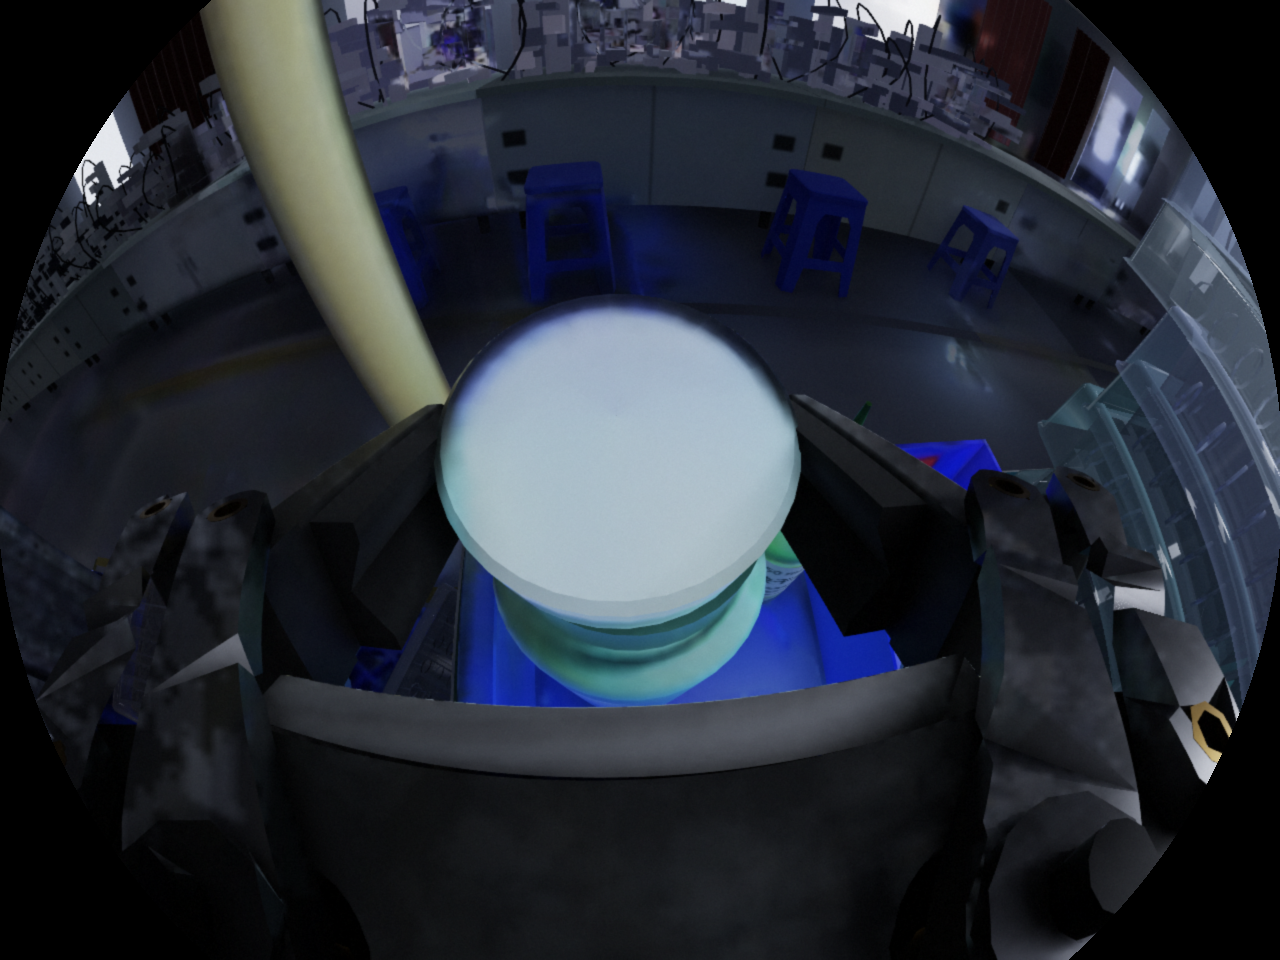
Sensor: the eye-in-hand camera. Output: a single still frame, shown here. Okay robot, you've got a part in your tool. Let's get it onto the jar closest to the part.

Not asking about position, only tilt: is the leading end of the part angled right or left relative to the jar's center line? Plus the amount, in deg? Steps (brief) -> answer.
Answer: Leading end at (618, 467)
10 mm back along its center line: (617, 444)
If it were straight, that would be at (617, 438)
The difference has a component of 0.1 px right
At about 5.24 px/mm, that's 0.1 / 5.24 = 0.0 mm
Its top leans asin(0.0 / 10) = 0° that way
=> 0°

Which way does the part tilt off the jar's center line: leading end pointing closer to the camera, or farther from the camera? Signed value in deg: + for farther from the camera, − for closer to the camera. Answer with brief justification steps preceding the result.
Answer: If it were straight, the part would be seen about 34° from end-on
It's seen about 27° from end-on
Its top leans 34 - 27 = 7° closer to the camera, so its leading end points farther from the camera
=> 7

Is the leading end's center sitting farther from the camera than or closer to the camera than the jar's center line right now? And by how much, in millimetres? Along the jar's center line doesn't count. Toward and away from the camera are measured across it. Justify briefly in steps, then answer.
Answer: Leading end at (618, 467), jar at (630, 496)
Gap along the axis ≈ 5.6 mm
Pushed straight on, it lands at (618, 481)
Its miss has a component of 14.8 px farther from the camera
Scale that way ≈ 3.93 px/mm
Offset = 14.8 / 3.93 = 3.8 mm
=> farther, 3.8 mm

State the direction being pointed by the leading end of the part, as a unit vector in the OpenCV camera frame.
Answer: [-0.03, 0.42, 0.91]

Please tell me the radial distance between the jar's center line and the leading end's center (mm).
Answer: 4.6 mm
